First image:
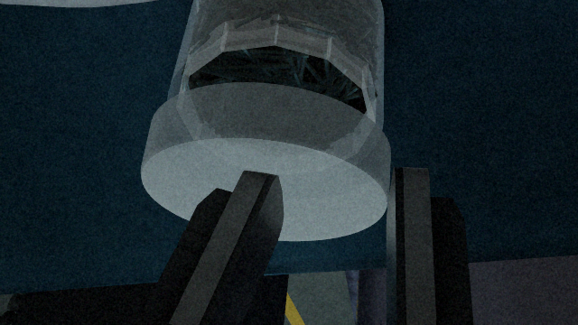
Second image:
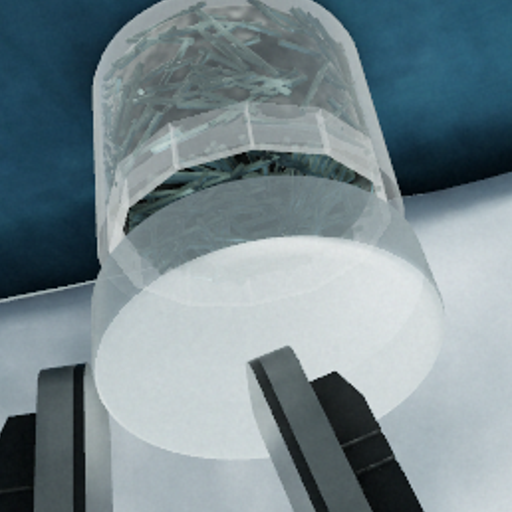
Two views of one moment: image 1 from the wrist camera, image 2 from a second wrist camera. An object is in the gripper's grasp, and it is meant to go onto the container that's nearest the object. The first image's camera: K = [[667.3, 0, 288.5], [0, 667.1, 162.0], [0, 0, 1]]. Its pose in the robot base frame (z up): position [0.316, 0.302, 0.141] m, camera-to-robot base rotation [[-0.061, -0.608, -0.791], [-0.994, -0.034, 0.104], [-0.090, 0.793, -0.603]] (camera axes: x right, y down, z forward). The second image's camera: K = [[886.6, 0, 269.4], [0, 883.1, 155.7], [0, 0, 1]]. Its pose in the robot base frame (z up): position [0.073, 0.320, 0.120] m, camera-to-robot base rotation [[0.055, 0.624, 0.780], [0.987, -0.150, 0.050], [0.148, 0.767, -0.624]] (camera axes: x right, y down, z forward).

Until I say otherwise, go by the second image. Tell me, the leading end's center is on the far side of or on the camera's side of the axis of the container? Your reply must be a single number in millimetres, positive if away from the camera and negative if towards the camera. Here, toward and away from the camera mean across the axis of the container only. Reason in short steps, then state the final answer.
The second image: leading end at (261, 301), container at (252, 235)
The first image: leading end at (270, 149), container at (275, 115)
Let g be the gap along the axis, d the offset away from the second image's camera, and s the offset to the right in the second image
s ≈ -0.2 mm
In the second image it looks 10.8 mm out along the axis: 0.83 g + 0.56 d = 10.8
In the first image it looks 7.7 mm out along the axis: 0.76 g - 0.64 d + 0.12 s = 7.7
Solving: g = 11.7 mm, d = 1.9 mm
Final answer: 1.9

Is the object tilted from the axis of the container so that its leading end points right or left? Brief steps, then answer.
Leading end at (261, 301)
10 mm back along its center line: (271, 350)
If it were straight, that would be at (271, 357)
The difference has a component of 1.9 px right
At about 6.51 px/mm, that's 1.9 / 6.51 = 0.3 mm
Its rear end leans asin(0.3 / 10) = 2° that way, so its leading end points left
Final answer: left

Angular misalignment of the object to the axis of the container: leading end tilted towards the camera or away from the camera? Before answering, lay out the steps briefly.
Leading end at (261, 301)
10 mm back along its center line: (271, 350)
If it were straight, that would be at (271, 357)
The difference has a component of 5.3 px towards the camera
At about 2.93 px/mm, that's 5.3 / 2.93 = 1.8 mm
Its rear end leans asin(1.8 / 10) = 10° that way, so its leading end points away from the camera
Final answer: away
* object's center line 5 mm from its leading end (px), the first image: (267, 169)
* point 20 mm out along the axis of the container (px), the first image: (266, 183)
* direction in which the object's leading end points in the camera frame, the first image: [0.10, -0.89, 0.45]
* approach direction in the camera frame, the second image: [-0.15, -0.77, 0.62]
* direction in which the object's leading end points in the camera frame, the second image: [-0.16, -0.64, 0.75]
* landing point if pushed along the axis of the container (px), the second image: (252, 241)
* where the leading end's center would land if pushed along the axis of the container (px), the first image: (275, 110)
